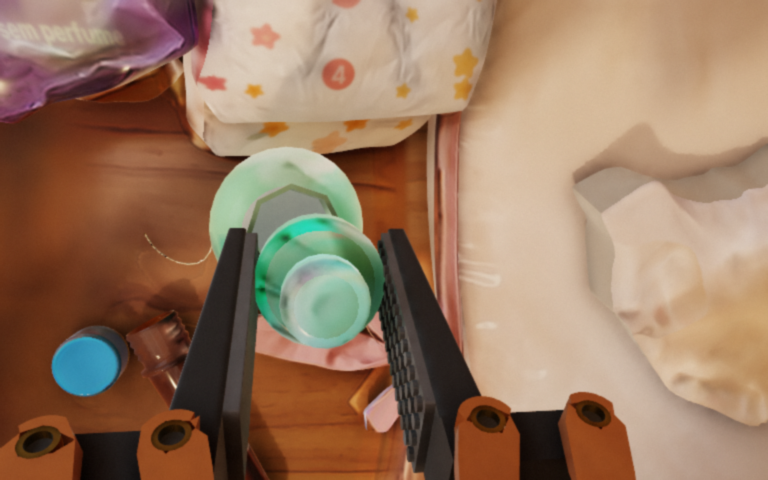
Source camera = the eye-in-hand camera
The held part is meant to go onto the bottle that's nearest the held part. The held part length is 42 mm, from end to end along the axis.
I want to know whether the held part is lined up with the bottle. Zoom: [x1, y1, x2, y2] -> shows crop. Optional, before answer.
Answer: [180, 110, 490, 420]
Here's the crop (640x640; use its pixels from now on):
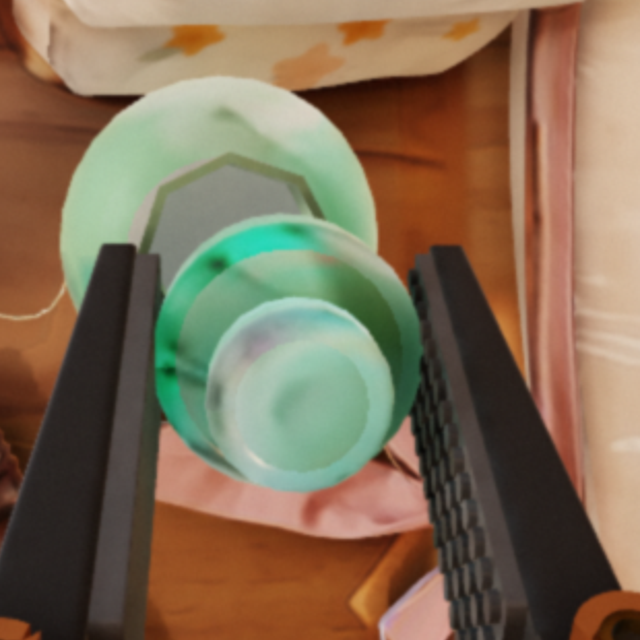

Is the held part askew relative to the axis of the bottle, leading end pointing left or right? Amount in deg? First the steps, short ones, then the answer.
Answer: Leading end at [284, 336]
30 mm back along its center line: [296, 382]
If it were straight, that would be at [311, 369]
The difference has a component of 15.7 px left
At about 8.92 px/mm, that's 15.7 / 8.92 = 1.8 mm
Its tail end leans asin(1.8 / 30) = 3° that way, so its leading end points right
Final answer: right, 3 deg

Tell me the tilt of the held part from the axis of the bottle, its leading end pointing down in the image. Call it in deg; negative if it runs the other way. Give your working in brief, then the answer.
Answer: Leading end at [284, 336]
30 mm back along its center line: [296, 382]
If it were straight, that would be at [311, 369]
The difference has a component of 12.1 px down in the image
At about 8.85 px/mm, that's 12.1 / 8.85 = 1.4 mm
Its tail end leans asin(1.4 / 30) = 3° that way, so its leading end points up in the image
Final answer: -3

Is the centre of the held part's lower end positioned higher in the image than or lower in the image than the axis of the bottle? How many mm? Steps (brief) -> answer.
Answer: Leading end at [284, 336], bottle at [238, 252]
Gap along the axis ≈ 6.2 mm
Pushed straight on, it lands at [279, 330]
Its miss has a component of 78.9 px down in the image
Scale that way ≈ 7.07 px/mm
Offset = 78.9 / 7.07 = 11.2 mm
Final answer: lower, 11.2 mm
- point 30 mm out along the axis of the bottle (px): [254, 267]
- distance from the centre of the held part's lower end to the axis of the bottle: 12.5 mm
